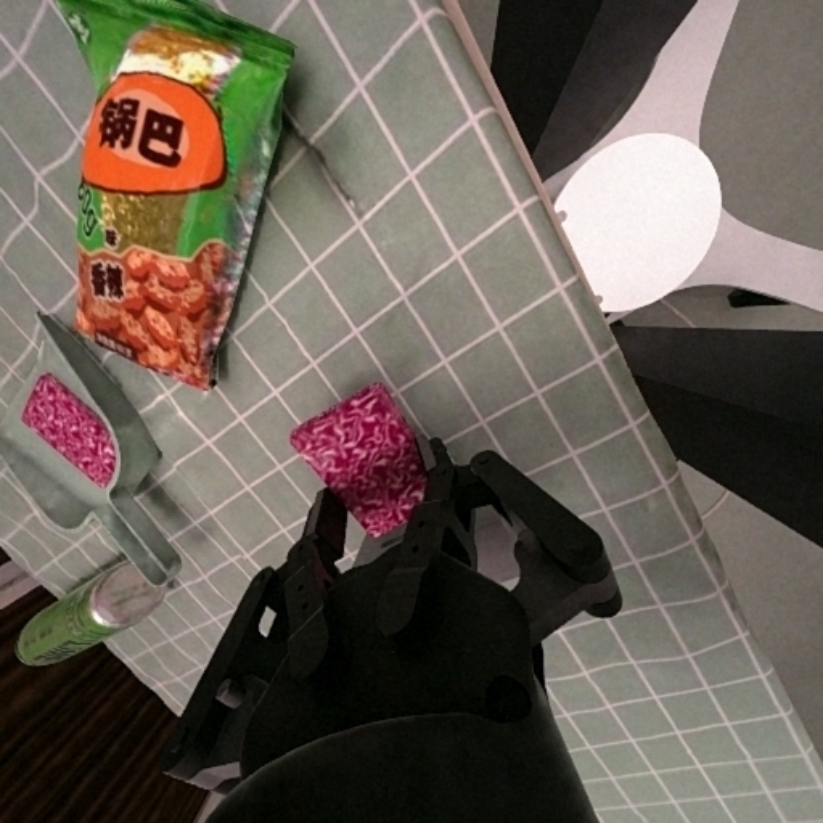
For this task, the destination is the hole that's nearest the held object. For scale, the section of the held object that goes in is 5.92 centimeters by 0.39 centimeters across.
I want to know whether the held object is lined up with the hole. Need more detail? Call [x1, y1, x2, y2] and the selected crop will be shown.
[320, 330, 570, 580]
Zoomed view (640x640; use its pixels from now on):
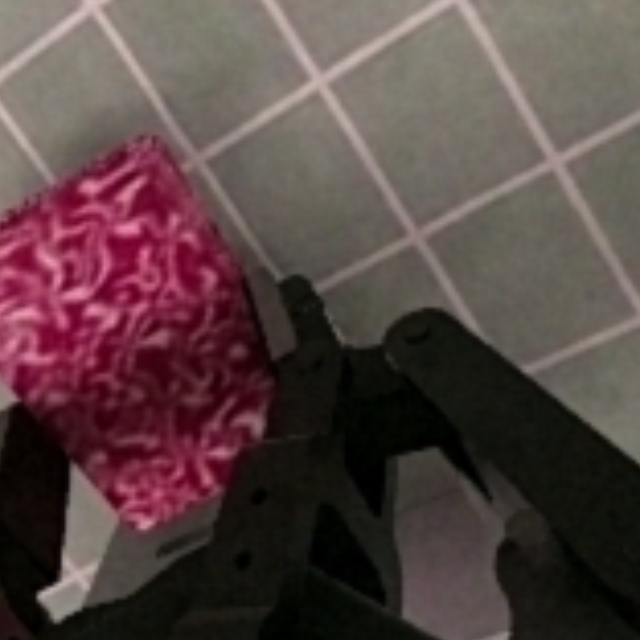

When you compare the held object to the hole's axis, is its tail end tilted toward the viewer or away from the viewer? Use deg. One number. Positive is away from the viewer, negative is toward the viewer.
-12

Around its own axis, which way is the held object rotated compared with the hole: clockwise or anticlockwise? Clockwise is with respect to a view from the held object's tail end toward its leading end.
Anticlockwise

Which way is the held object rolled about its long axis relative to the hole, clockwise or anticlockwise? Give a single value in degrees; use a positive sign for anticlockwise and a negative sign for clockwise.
12

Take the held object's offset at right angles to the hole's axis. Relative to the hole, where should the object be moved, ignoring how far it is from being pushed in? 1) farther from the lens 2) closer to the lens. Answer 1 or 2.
2

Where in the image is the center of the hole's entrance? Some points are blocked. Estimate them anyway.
[254, 511]

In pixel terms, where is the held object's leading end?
[233, 478]

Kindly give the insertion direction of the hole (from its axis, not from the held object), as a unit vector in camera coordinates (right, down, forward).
[0.53, 0.83, 0.18]

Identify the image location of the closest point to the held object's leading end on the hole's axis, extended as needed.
[238, 488]

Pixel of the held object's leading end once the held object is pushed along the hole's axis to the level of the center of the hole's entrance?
[248, 500]
